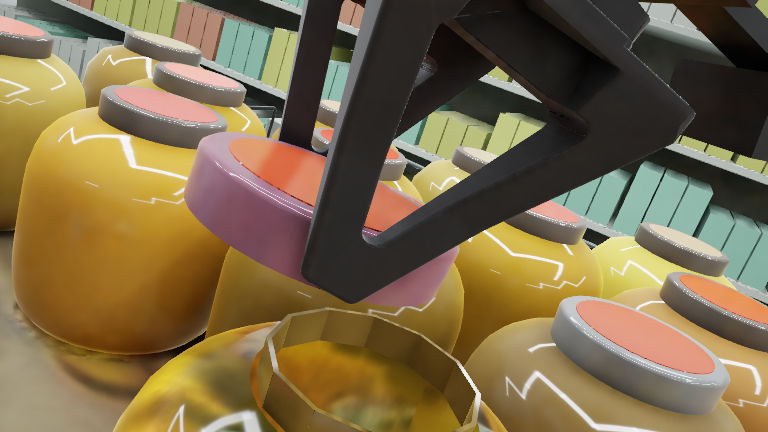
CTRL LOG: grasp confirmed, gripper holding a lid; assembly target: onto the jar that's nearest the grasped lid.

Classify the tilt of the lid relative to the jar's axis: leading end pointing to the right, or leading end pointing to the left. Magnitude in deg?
left, 5°

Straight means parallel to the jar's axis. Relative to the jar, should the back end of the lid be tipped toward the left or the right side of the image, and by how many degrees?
Toward the left side, 5 degrees

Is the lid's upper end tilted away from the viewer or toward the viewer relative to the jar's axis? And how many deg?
away, 4°

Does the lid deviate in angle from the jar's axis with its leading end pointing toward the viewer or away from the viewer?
toward

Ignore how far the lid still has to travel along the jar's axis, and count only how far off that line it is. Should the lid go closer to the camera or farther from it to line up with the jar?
Closer

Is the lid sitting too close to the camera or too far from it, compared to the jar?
Too far
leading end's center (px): [315, 235]
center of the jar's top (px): [375, 366]
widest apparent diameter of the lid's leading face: 272 px
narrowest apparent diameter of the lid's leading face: 82 px
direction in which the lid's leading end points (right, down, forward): [-0.40, 0.89, 0.22]
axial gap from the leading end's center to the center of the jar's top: 2.9 cm
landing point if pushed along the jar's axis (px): [286, 328]
